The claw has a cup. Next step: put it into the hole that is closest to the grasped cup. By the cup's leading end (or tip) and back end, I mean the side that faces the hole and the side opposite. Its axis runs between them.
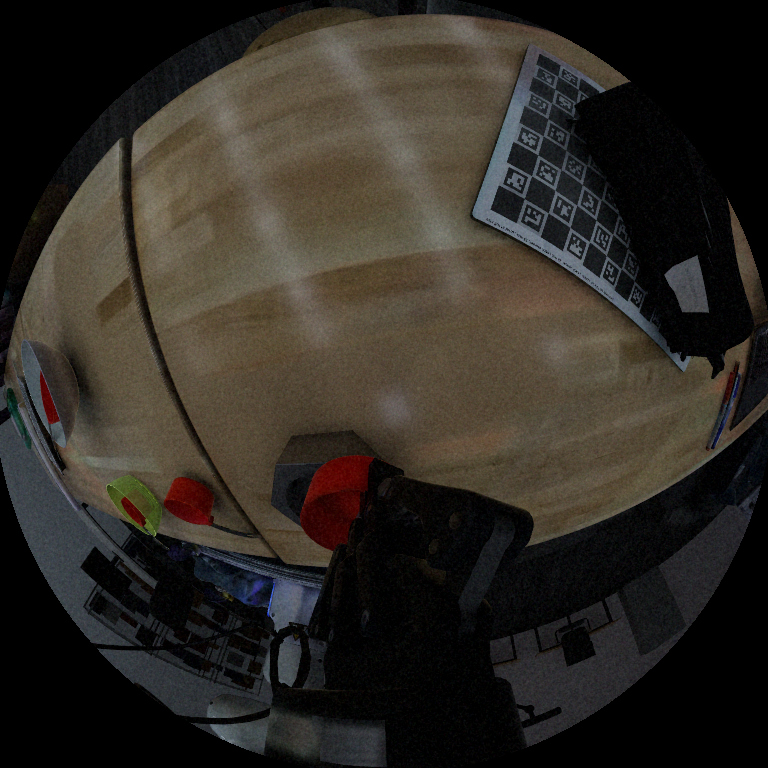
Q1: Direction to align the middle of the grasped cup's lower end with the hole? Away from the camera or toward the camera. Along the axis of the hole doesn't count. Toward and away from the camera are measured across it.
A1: away

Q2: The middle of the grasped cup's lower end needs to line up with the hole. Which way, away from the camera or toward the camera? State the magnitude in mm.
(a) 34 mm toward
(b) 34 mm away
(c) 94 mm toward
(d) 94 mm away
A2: b

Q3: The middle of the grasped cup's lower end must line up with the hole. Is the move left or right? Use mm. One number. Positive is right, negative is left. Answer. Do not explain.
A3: -21

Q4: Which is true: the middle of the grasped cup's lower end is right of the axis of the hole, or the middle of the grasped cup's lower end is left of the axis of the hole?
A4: right

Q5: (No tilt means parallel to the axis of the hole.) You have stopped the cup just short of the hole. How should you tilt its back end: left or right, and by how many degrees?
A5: Left, 4°

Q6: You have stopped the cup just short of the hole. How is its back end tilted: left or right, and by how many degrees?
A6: Right, 4°
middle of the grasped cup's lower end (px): (359, 490)
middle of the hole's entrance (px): (327, 506)
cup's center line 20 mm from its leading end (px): (357, 510)
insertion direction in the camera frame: [0.06, -0.41, 0.91]
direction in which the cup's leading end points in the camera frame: [-0.02, -0.39, 0.92]
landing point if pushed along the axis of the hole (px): (360, 486)
